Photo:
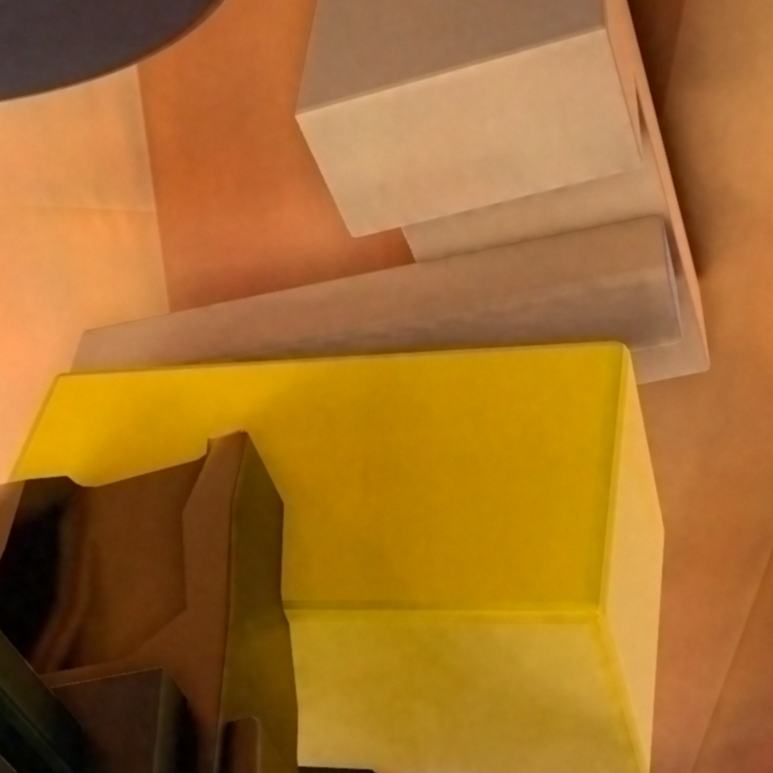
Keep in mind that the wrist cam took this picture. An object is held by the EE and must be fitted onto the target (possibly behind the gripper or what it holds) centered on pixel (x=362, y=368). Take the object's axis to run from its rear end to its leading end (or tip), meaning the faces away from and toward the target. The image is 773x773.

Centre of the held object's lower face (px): (361, 450)
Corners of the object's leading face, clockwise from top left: (50, 368), (628, 334), (666, 531), (161, 537)
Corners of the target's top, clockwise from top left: (61, 387), (669, 269), (686, 348), (104, 451)
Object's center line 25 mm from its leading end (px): (310, 659)
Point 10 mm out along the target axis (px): (354, 434)
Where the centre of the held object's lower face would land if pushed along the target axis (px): (370, 369)

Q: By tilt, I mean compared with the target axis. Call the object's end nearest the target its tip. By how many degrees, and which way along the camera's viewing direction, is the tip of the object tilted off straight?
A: 5° toward the camera

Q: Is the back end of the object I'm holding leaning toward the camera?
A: No.

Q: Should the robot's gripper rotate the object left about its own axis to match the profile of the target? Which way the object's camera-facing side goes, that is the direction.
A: Yes

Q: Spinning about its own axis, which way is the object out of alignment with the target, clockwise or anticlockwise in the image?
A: It's out clockwise.

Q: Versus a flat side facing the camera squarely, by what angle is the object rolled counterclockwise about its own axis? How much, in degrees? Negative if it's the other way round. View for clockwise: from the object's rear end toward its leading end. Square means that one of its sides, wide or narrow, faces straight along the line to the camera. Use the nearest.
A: 25

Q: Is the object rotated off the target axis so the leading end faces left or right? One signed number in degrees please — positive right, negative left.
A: 6
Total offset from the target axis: 0.9 mm
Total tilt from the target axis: 8°
